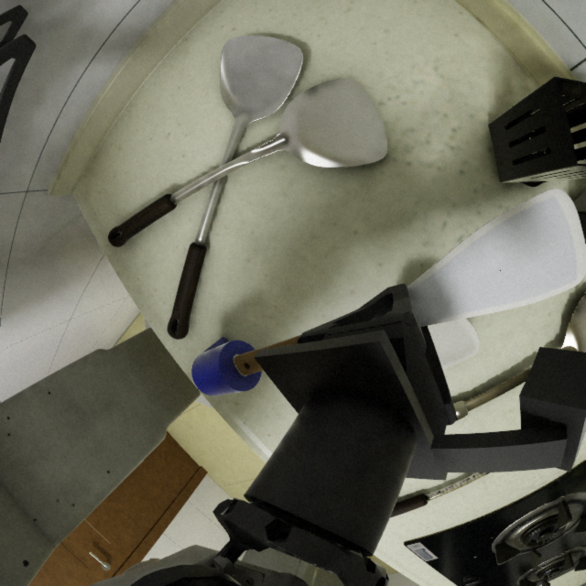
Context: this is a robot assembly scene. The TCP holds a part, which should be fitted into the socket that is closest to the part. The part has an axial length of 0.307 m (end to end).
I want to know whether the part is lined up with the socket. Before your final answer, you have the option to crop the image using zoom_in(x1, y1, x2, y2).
zoom_in(180, 310, 280, 410)
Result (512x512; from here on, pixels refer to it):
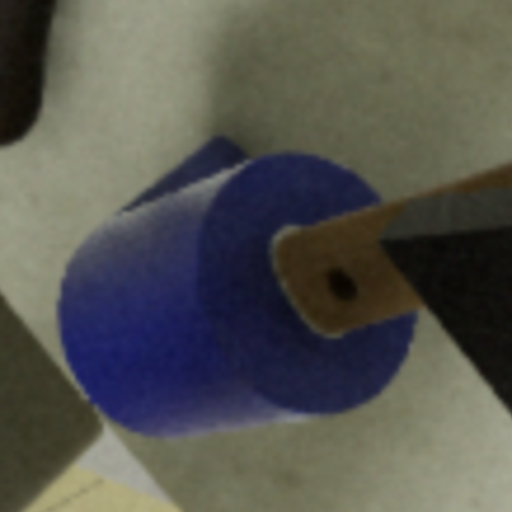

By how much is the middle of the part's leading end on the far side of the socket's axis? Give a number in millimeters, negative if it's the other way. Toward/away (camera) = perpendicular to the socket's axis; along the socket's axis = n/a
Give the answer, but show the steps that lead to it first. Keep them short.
Leading end at (297, 287), socket at (313, 281)
Gap along the axis ≈ 7.3 mm
Pushed straight in, it lands at (276, 293)
Its miss has a component of 39.4 px closer to the camera
Scale that way ≈ 4.27 px/mm
Offset = 39.4 / 4.27 = 9.2 mm
Final answer: -9.2

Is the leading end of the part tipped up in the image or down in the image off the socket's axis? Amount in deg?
Down, 1°
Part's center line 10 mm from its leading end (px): (335, 276)
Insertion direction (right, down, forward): [-0.69, 0.35, 0.63]
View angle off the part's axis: 47°
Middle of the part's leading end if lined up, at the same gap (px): (335, 275)
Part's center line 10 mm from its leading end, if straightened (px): (328, 279)
